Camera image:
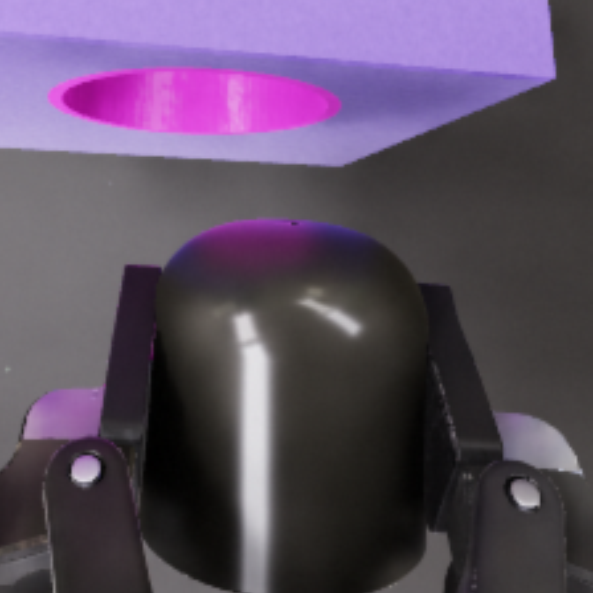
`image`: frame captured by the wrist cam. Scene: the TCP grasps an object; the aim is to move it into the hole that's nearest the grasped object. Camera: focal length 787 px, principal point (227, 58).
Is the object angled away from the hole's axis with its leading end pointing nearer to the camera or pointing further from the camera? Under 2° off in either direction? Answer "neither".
nearer
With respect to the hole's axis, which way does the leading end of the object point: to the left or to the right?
right
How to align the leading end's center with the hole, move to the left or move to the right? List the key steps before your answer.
Leading end at (291, 222), hole at (195, 106)
Gap along the axis ≈ 22.4 mm
Pushed straight in, it lands at (290, 106)
Its miss has a component of 95.4 px to the right
Scale that way ≈ 5.05 px/mm
Offset = 95.4 / 5.05 = 18.9 mm
Answer: left
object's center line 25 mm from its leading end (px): (285, 359)
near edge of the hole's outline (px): (186, 71)
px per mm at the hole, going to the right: 5.0
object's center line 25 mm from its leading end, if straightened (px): (291, 364)
